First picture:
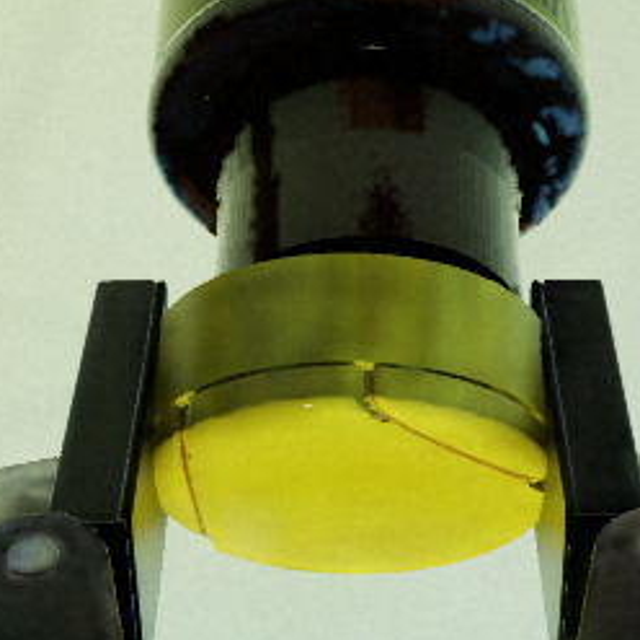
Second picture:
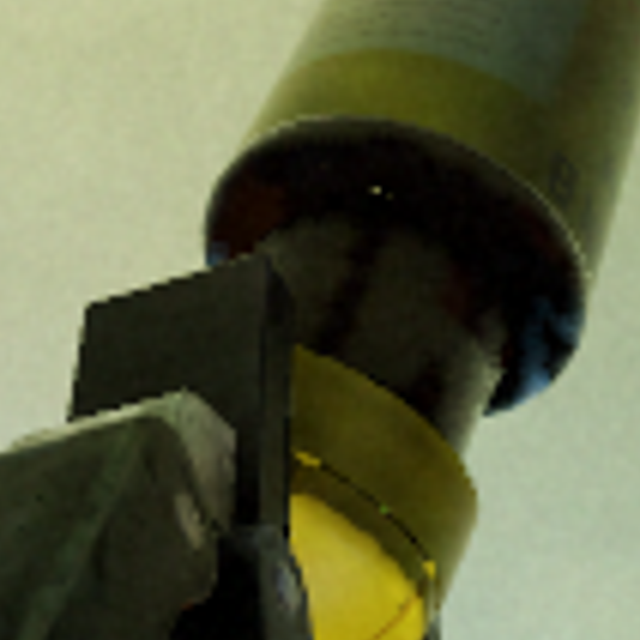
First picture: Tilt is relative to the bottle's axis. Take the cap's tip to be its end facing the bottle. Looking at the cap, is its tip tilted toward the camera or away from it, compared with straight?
toward

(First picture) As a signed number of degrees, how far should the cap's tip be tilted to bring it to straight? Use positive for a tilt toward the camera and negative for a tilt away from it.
-6°

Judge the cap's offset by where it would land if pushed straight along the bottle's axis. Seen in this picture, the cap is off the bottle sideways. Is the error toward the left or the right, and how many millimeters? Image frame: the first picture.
Toward the left, 1.7 mm

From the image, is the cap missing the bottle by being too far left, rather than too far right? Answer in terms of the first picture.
Yes

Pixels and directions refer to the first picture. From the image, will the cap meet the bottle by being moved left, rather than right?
No

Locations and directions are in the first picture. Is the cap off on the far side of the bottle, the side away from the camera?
No

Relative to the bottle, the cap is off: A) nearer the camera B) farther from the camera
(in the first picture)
A

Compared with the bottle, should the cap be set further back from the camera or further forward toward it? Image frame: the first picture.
Further back
